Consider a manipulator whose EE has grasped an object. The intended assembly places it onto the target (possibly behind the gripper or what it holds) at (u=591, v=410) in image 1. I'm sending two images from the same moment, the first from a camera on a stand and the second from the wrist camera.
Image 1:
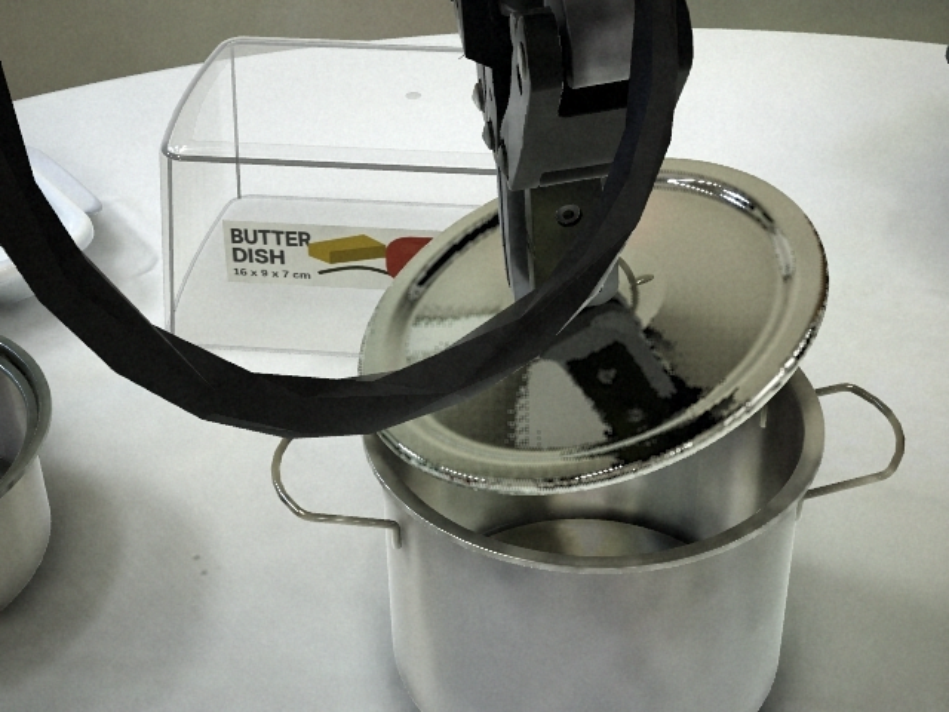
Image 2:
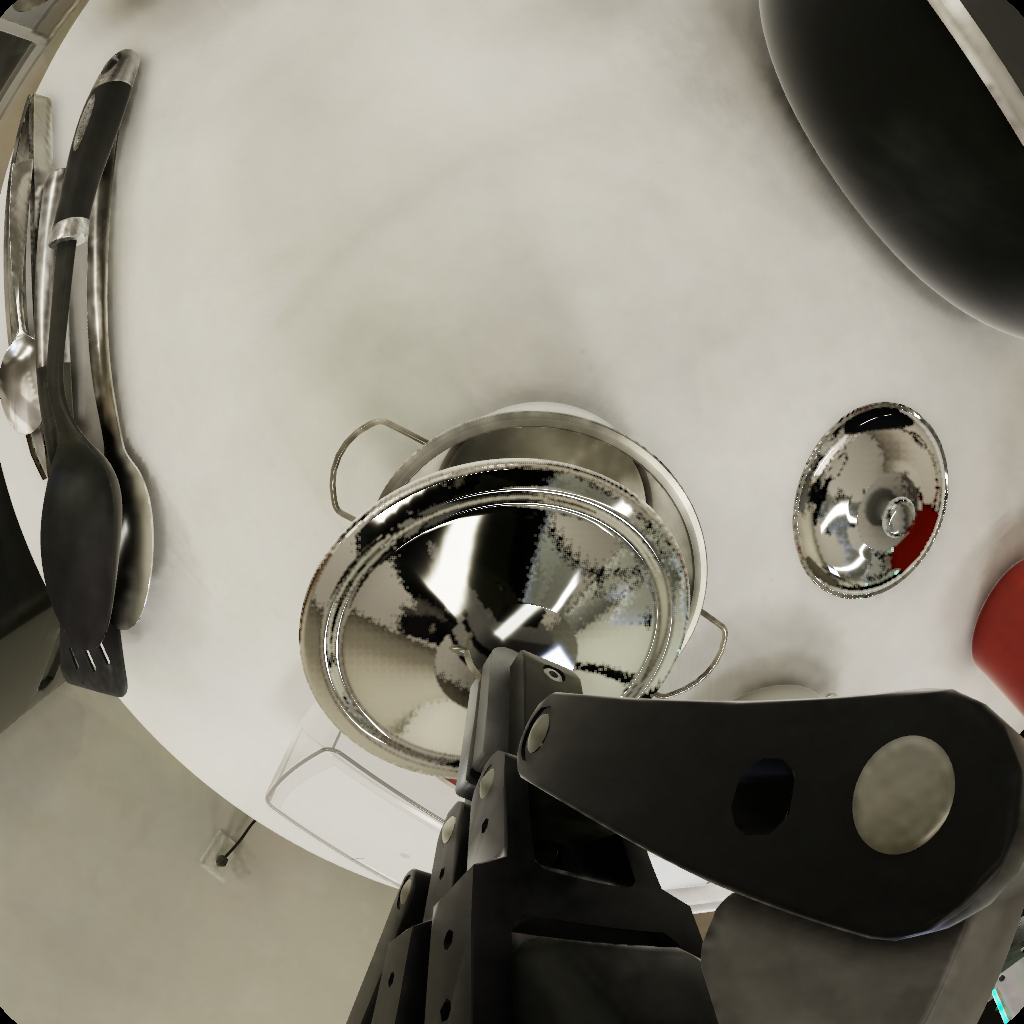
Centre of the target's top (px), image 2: [532, 591]

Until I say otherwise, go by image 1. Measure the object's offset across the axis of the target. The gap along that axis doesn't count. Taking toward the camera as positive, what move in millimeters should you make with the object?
10.7 mm

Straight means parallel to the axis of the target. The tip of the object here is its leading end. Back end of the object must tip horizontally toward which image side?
Right
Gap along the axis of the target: 17.2 mm
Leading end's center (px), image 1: [586, 314]
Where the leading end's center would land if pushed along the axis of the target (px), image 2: [511, 619]
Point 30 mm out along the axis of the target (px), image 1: [594, 291]
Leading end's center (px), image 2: [505, 653]

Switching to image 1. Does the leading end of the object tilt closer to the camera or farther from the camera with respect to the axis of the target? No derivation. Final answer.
Farther

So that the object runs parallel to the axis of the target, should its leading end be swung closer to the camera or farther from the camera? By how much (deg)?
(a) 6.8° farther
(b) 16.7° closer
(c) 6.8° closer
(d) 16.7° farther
c
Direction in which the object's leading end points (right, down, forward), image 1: [0.30, 0.72, 0.63]
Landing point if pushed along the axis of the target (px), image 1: [584, 380]
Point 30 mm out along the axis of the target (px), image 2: [524, 654]

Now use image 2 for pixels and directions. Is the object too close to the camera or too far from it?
Too far

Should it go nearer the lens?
Yes

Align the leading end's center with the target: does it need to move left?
No

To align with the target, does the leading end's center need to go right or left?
Right
